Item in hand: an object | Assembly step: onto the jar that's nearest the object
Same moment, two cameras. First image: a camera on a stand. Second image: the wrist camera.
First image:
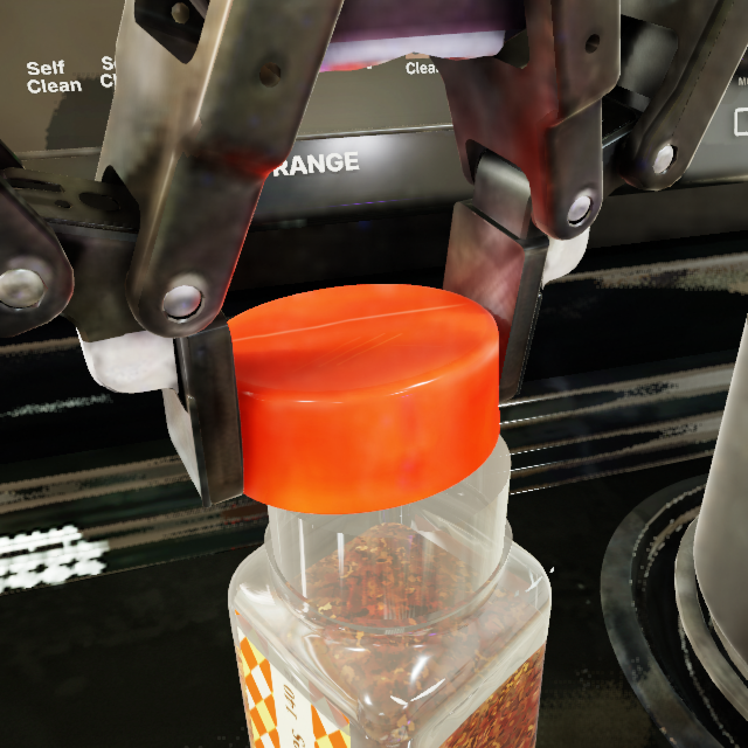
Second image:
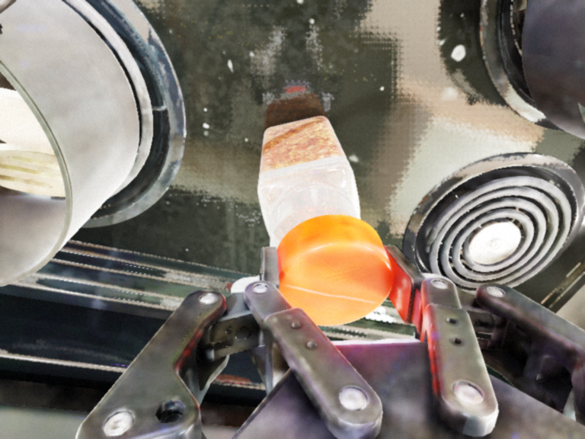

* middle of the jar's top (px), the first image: (386, 454)
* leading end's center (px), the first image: (357, 431)
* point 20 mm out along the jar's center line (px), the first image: (384, 366)
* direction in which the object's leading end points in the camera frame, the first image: [0.08, 0.90, 0.42]
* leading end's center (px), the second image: (328, 257)
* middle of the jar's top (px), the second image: (317, 247)
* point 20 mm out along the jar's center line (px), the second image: (321, 272)
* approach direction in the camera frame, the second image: [-0.04, -0.53, 0.85]
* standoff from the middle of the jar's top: 6 mm
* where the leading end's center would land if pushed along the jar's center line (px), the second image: (326, 250)
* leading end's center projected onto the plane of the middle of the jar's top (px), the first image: (358, 457)
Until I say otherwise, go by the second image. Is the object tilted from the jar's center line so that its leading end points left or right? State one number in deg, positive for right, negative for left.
-1
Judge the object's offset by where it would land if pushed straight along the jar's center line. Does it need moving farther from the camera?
No.
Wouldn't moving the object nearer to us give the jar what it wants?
Yes
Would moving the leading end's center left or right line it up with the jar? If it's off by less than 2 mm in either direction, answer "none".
left
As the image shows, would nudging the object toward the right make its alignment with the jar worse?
Yes
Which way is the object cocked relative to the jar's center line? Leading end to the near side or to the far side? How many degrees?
4° to the near side
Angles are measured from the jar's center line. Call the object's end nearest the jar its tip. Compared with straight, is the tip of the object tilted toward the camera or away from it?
The tip is tilted 4° toward the camera.
